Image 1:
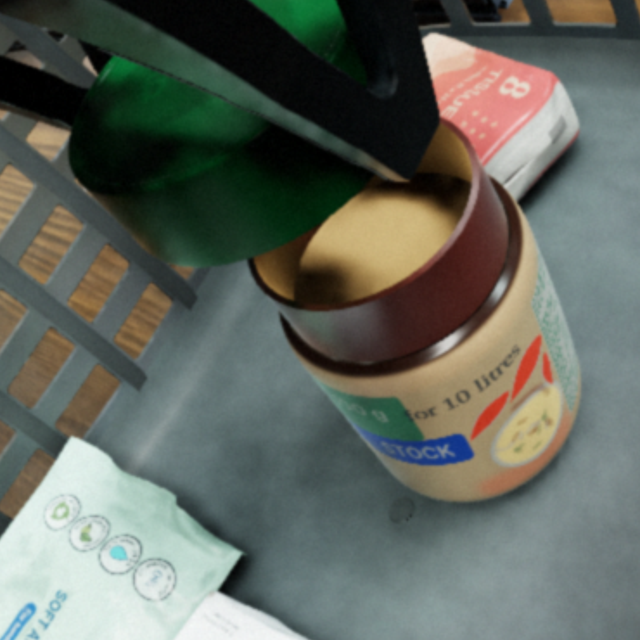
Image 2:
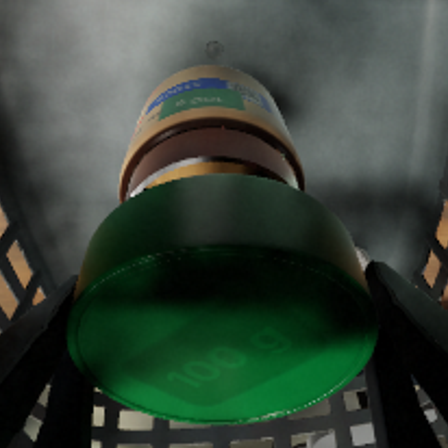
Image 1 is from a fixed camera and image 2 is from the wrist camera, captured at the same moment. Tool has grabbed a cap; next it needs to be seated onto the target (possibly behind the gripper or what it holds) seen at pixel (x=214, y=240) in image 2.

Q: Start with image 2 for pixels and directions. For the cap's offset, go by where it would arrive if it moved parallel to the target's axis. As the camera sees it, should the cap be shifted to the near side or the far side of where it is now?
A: the far side
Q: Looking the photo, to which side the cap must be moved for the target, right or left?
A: Left
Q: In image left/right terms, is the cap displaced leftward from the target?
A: No
